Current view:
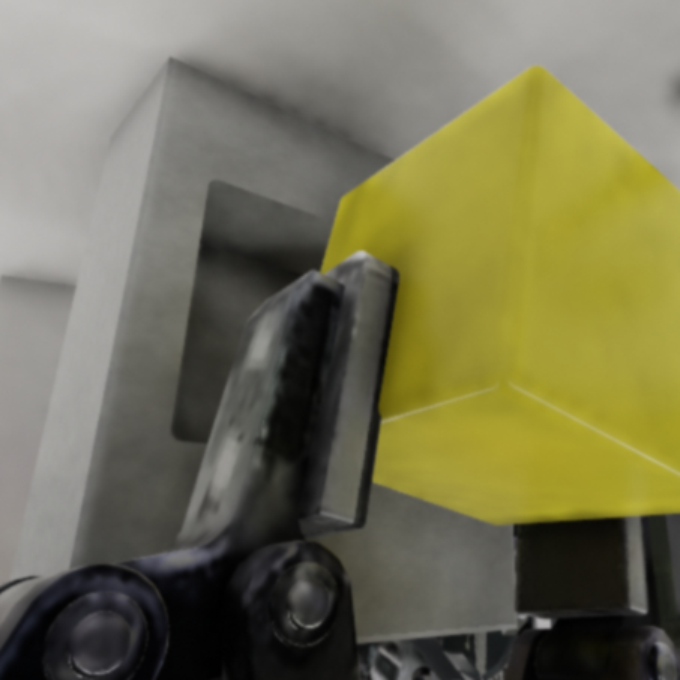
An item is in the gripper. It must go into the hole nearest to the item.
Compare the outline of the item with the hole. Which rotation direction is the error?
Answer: Clockwise
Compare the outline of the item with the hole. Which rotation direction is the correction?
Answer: Counterclockwise
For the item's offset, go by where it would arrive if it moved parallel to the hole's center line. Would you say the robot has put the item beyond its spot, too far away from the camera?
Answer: Yes
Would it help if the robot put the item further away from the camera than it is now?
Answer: No
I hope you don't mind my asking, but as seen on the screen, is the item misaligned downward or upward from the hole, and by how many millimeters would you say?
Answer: Downward, 13.5 mm
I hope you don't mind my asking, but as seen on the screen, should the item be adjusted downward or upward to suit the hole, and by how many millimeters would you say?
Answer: Upward, 13.5 mm
